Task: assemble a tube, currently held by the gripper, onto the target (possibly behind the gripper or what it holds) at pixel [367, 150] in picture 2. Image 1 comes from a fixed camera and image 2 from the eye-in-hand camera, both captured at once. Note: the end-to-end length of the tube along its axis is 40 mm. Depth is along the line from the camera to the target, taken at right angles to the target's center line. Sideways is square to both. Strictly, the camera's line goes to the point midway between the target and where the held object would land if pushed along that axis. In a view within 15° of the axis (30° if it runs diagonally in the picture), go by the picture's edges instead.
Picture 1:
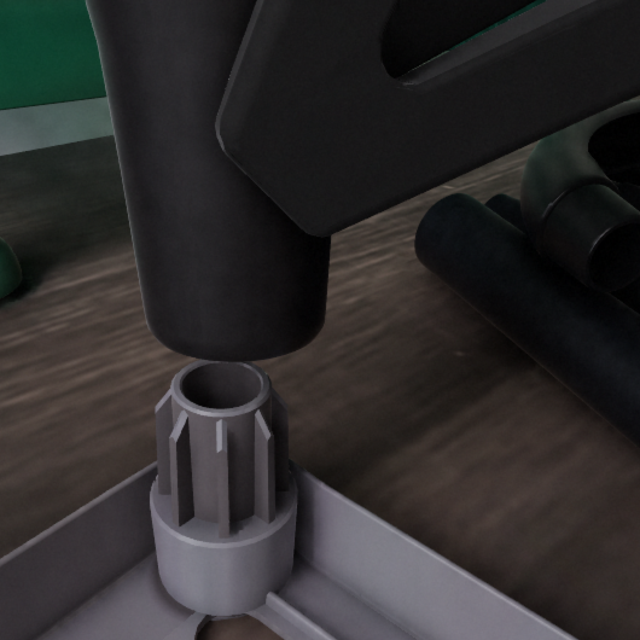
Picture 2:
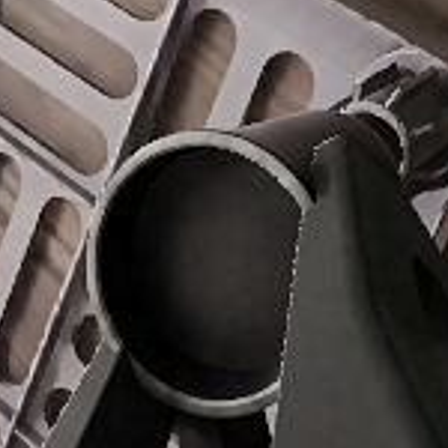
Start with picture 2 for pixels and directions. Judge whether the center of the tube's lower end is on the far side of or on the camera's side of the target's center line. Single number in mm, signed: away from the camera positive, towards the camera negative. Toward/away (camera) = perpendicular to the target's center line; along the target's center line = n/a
+3.2
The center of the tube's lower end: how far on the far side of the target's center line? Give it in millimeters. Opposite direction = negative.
+3.2
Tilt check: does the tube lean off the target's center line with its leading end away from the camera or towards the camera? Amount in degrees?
away, 8 deg
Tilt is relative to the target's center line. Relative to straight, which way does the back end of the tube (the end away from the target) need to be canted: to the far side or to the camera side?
Far side
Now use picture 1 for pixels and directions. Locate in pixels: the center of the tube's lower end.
(237, 326)
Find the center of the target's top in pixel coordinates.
(221, 383)
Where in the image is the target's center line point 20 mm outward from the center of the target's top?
(215, 250)
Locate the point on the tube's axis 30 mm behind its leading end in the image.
(225, 56)
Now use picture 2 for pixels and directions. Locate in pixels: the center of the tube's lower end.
(326, 190)
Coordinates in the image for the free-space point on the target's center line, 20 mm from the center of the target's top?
(308, 184)
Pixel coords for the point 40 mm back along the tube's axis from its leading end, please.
(204, 272)
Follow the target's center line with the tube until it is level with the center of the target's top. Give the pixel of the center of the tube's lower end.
(357, 171)
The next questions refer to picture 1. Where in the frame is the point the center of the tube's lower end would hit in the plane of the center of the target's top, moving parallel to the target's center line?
(239, 394)
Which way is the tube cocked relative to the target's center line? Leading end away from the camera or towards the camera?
towards
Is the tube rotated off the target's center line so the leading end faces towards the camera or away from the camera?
towards
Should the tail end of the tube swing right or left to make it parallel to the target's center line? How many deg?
right, 1 deg
